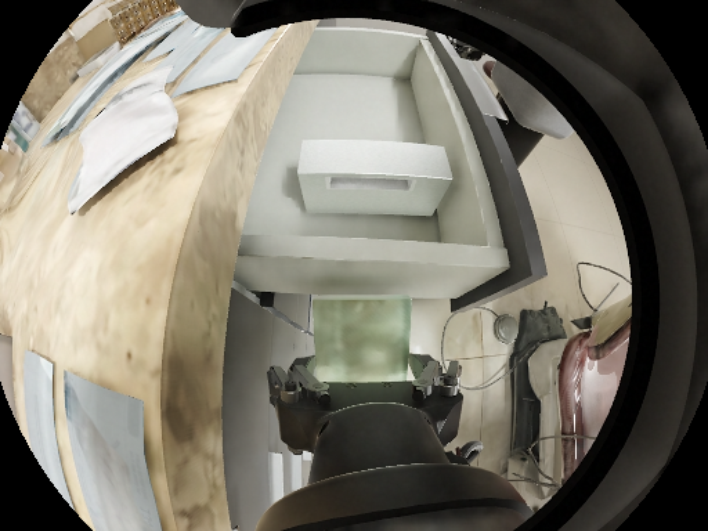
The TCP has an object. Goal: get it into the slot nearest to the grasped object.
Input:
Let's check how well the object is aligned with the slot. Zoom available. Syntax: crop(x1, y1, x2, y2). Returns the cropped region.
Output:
crop(220, 90, 580, 450)
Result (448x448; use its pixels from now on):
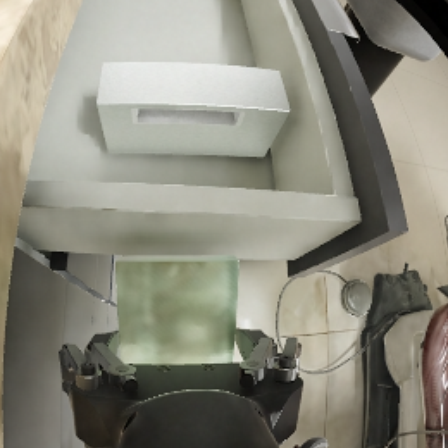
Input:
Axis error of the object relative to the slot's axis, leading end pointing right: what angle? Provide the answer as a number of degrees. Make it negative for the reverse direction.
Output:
1
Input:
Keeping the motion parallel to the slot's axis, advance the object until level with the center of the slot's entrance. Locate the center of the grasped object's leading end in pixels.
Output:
(174, 117)
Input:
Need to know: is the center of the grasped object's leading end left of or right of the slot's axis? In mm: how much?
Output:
Left, 11.0 mm
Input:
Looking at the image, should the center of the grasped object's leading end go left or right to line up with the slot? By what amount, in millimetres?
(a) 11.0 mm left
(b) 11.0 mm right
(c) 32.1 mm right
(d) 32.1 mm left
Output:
b
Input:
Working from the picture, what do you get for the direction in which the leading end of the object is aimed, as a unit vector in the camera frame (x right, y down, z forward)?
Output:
[-0.01, -0.99, -0.11]
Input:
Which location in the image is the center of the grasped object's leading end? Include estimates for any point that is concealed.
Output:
(177, 258)
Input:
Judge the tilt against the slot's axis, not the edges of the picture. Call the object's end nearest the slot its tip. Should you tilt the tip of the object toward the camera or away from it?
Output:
away
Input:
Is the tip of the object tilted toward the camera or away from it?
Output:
toward
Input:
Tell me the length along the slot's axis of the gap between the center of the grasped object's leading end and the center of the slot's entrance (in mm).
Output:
114.0 mm
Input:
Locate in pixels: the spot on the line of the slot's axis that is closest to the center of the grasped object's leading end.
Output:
(194, 257)
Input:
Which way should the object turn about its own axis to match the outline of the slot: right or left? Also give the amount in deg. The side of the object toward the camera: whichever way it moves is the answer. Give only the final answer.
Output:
Right, 3°
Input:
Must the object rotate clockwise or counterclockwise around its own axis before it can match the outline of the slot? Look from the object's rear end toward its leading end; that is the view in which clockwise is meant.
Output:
Clockwise
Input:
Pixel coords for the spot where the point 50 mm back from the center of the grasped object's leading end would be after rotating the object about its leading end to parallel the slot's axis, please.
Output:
(178, 334)
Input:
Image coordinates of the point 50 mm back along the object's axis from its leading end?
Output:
(177, 327)
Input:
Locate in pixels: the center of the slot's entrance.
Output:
(188, 116)
